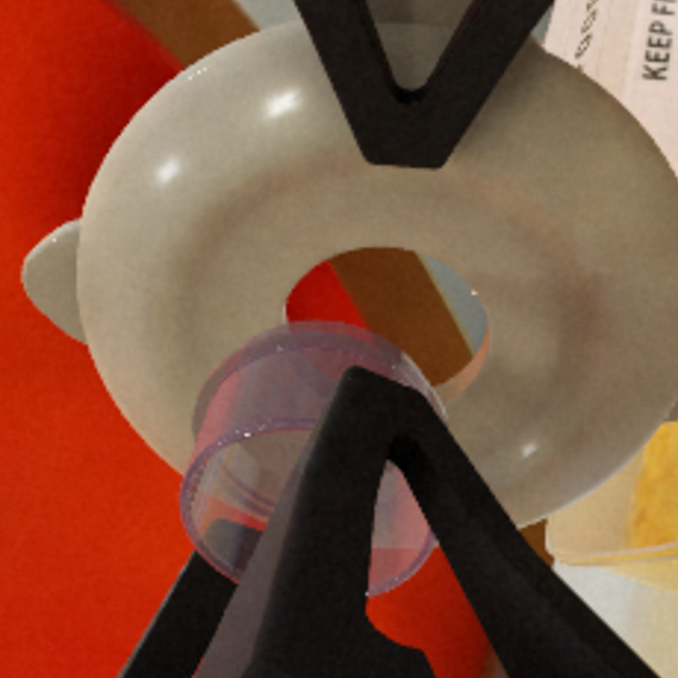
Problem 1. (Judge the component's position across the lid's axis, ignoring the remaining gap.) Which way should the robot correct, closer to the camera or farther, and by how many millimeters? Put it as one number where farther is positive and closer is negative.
+4.1 mm
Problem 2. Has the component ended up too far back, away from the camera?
No
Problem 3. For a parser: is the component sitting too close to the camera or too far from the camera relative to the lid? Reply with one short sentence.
It is too close to the camera.
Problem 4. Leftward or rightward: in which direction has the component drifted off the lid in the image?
Leftward
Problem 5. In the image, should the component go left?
No
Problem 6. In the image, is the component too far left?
Yes
